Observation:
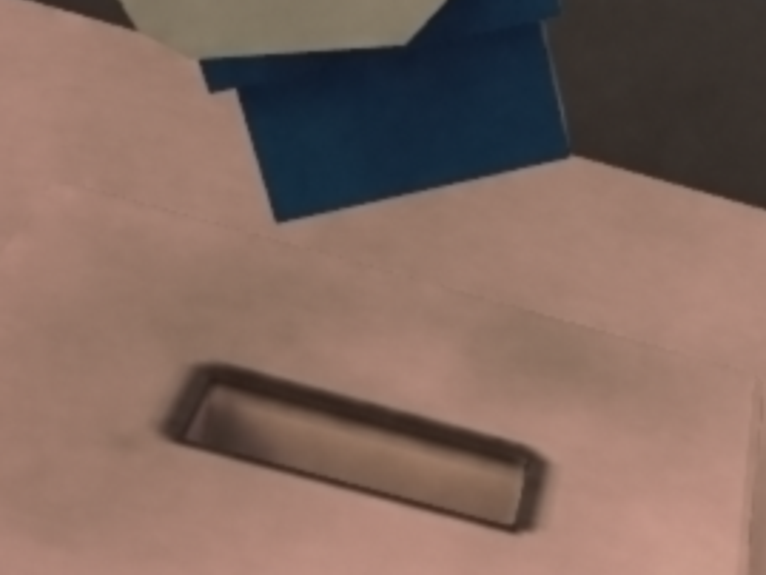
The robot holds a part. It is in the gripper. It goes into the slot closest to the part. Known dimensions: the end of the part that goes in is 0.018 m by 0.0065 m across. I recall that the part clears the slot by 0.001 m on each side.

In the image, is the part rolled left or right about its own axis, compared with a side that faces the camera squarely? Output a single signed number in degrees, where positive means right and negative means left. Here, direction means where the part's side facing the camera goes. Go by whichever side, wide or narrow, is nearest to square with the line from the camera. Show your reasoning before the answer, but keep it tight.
Across its leading end, its midline runs from (277, 208) to (569, 141)
Square to the camera, that would run from (277, 210) to (568, 139)
So it's rolled about 3° left
Final answer: -3
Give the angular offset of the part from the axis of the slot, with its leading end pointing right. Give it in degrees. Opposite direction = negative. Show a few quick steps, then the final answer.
Leading end at (423, 174)
10 mm back along its center line: (381, 9)
If it were straight, that would be at (460, 15)
The difference has a component of 78.3 px left
At about 17.66 px/mm, that's 78.3 / 17.66 = 4.4 mm
Its rear end leans asin(4.4 / 10) = 26° that way, so its leading end points right
Final answer: 26
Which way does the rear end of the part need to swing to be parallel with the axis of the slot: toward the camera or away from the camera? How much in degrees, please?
4 degrees toward
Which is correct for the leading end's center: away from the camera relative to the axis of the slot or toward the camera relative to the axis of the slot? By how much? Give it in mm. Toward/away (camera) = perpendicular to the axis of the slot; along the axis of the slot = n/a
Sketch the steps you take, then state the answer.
Leading end at (423, 174), slot at (360, 447)
Gap along the axis ≈ 14.8 mm
Pushed straight in, it lands at (373, 391)
Its miss has a component of 57.0 px away from the camera
Scale that way ≈ 7.79 px/mm
Offset = 57.0 / 7.79 = 7.3 mm
Final answer: 7.3 mm away
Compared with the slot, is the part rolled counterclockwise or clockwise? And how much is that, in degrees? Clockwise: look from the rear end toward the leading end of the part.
10 degrees counterclockwise
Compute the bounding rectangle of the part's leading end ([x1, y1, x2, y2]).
[276, 126, 573, 225]
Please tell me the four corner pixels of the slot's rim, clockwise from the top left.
(211, 371), (530, 458), (514, 525), (181, 435)
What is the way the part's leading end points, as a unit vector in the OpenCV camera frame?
[0.19, 0.85, 0.50]
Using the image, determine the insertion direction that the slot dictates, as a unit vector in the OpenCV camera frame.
[-0.26, 0.80, 0.55]
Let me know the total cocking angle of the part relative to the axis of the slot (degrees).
27
